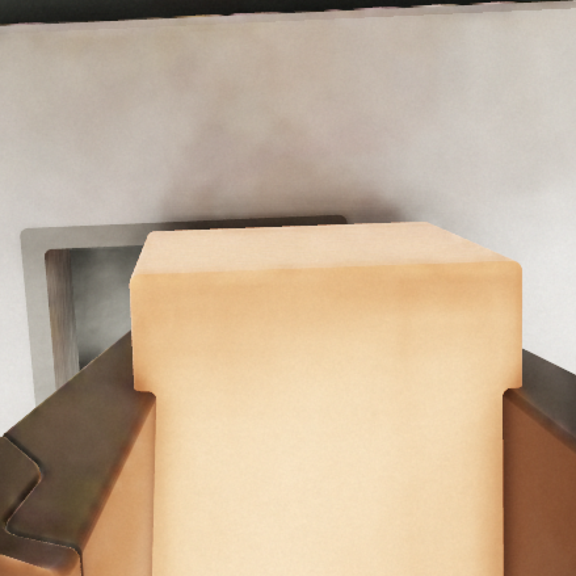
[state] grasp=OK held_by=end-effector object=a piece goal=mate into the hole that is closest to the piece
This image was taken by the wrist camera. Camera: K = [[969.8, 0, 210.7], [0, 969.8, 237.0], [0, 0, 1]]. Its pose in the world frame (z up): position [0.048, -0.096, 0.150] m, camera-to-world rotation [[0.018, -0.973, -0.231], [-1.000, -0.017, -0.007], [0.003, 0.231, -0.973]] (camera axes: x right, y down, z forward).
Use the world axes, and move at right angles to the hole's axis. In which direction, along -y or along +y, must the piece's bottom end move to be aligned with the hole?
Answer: +y

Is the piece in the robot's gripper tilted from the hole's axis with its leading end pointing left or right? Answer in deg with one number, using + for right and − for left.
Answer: -1.4

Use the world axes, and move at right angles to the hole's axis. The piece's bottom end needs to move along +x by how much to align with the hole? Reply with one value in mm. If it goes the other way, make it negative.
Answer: -4

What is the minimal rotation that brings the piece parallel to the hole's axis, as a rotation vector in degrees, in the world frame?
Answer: [-1, -7, 0]

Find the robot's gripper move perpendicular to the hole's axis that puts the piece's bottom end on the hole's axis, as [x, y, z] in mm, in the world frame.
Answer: [-3.6, 12.8, 0.0]

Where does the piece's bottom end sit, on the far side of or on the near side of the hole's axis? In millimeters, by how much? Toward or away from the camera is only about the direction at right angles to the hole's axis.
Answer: near side, 2 mm

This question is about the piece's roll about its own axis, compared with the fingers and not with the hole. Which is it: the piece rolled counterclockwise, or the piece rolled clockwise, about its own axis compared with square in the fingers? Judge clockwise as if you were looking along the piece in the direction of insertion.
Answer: counterclockwise

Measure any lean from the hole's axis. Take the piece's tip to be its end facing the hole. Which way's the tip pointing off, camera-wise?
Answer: Away from the camera.

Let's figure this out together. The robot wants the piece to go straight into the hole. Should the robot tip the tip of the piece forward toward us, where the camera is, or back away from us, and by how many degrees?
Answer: Forward toward us, 6.4 degrees.

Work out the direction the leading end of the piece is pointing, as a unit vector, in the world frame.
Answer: [-0.11, 0.01, -0.99]

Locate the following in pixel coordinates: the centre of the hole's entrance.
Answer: (191, 375)

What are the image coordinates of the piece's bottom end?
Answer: (292, 363)

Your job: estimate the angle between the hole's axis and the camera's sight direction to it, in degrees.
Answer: 21.4°

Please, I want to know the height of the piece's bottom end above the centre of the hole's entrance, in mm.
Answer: 5 mm

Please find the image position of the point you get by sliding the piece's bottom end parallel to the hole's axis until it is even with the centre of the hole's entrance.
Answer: (289, 350)

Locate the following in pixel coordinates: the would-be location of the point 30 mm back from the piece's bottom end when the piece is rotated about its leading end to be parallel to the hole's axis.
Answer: (319, 474)
